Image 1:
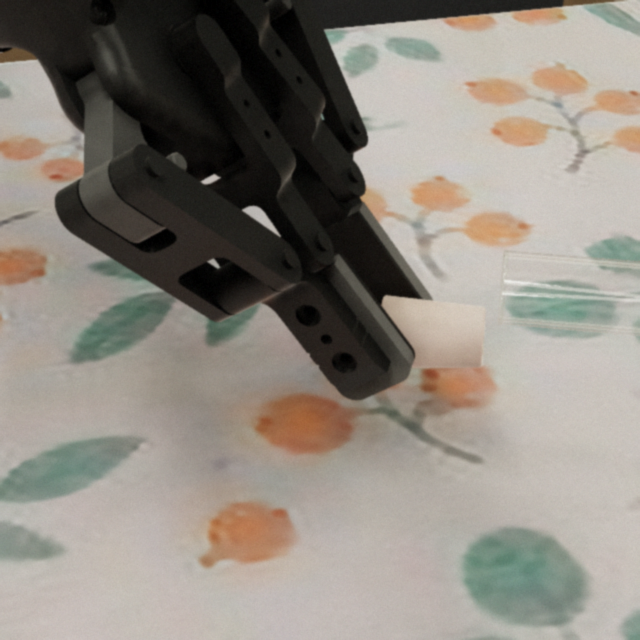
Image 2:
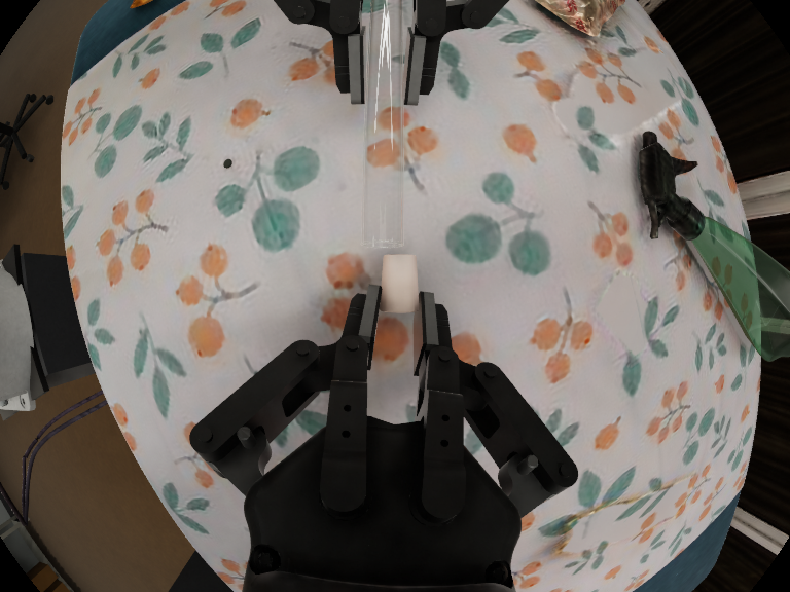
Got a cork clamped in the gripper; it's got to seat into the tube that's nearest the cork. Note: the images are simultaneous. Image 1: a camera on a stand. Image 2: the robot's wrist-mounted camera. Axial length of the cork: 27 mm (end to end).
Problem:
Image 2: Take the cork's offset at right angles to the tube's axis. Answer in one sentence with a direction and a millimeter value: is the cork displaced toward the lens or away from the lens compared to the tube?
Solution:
It is displaced 11 mm away from the lens.
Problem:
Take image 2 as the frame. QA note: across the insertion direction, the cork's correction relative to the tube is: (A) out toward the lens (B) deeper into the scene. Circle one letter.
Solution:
A
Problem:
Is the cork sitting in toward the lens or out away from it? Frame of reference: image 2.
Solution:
out
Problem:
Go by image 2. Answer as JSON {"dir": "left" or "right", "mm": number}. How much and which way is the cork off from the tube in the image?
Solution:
{"dir": "right", "mm": 8}
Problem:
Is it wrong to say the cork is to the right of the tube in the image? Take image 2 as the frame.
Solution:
No
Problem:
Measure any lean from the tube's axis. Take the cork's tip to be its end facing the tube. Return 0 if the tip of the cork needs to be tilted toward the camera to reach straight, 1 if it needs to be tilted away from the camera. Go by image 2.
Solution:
1
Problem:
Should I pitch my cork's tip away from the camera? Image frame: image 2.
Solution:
Yes.
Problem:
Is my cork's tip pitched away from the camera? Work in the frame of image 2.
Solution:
No.
